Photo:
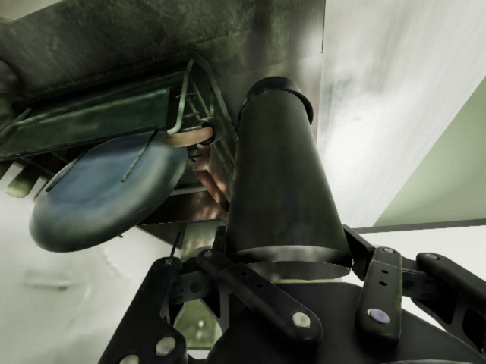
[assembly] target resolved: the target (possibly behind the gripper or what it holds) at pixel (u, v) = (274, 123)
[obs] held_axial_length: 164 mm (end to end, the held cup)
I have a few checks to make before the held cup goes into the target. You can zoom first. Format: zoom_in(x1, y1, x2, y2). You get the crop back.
zoom_in(130, 80, 410, 360)
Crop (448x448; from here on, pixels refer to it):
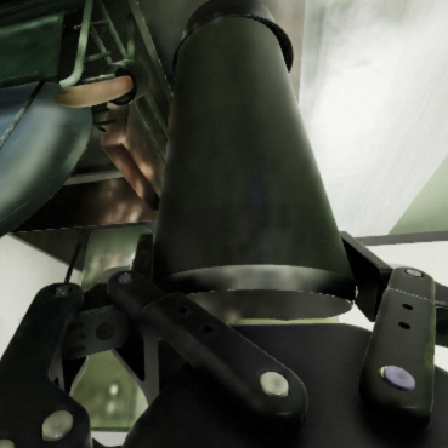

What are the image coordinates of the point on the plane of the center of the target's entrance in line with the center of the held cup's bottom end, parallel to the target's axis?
(227, 59)

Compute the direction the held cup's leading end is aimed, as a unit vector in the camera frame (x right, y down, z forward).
[0.02, -0.82, 0.57]

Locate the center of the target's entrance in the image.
(231, 69)

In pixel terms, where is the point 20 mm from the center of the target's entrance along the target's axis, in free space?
(233, 88)

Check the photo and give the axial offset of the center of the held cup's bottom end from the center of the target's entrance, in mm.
4.4 mm

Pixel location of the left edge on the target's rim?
(176, 77)

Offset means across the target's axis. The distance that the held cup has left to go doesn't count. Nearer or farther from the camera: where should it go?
farther

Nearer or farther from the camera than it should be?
nearer

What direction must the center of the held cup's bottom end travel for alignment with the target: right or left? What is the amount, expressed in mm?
Right, 2.0 mm

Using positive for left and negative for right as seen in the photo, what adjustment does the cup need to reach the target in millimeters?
-2.0 mm

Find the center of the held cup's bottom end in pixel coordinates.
(228, 63)

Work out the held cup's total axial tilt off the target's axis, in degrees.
1°
